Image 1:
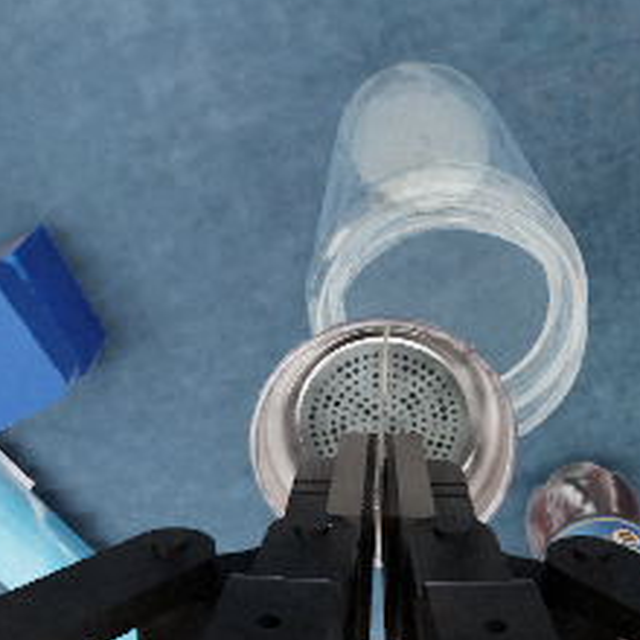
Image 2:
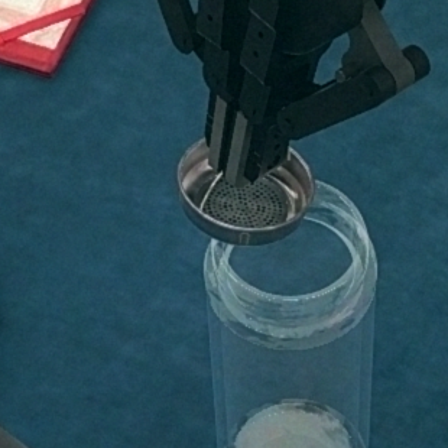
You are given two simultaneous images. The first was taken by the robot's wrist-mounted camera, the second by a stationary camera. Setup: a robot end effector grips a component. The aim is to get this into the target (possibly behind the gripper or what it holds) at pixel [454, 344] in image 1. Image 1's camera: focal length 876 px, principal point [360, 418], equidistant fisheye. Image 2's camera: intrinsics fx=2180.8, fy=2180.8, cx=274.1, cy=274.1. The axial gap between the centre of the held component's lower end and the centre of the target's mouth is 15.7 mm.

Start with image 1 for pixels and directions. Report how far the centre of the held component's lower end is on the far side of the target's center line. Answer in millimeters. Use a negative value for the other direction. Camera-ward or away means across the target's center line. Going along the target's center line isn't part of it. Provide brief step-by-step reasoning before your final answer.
Image 1: leading end at [383, 423], target at [454, 344]
Image 2: leading end at [241, 206], target at [290, 237]
Let g be the gap along the axis, d the offset away from image 1's camera, and s the offset to the right in image 1
s ≈ -16.4 mm
In image 1 it looks 13.6 mm out along the axis: 0.46 g + 0.88 d + 0.08 s = 13.6
In image 2 it looks 11.7 mm out along the axis: 0.56 g - 0.65 d - 0.51 s = 11.7
Solving: g = 15.9 mm, d = 8.6 mm
Answer: 8.6

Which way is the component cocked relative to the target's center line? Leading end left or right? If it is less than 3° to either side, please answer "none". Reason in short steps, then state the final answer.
Leading end at [383, 423]
10 mm back along its center line: [383, 441]
If it were straight, that would be at [383, 450]
The difference has a component of 1.1 px right
At about 5.08 px/mm, that's 1.1 / 5.08 = 0.2 mm
Its back end leans asin(0.2 / 10) = 1° that way, so its leading end points left
Answer: none

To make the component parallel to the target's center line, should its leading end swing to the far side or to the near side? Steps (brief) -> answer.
Leading end at [383, 423]
10 mm back along its center line: [383, 441]
If it were straight, that would be at [383, 450]
The difference has a component of 8.6 px to the near side
At about 4.24 px/mm, that's 8.6 / 4.24 = 2.0 mm
Its back end leans asin(2.0 / 10) = 12° that way, so its leading end points to the far side
Answer: Near side
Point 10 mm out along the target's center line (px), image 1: [457, 366]
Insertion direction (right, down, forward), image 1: [0.01, -0.53, 0.85]
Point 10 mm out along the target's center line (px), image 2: [289, 222]
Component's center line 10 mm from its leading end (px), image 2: [244, 188]
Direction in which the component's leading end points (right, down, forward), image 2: [-0.13, 0.66, 0.74]
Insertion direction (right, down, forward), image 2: [0.01, 0.55, 0.84]
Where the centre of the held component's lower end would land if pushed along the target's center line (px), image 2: [242, 230]
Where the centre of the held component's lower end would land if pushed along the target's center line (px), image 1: [382, 385]
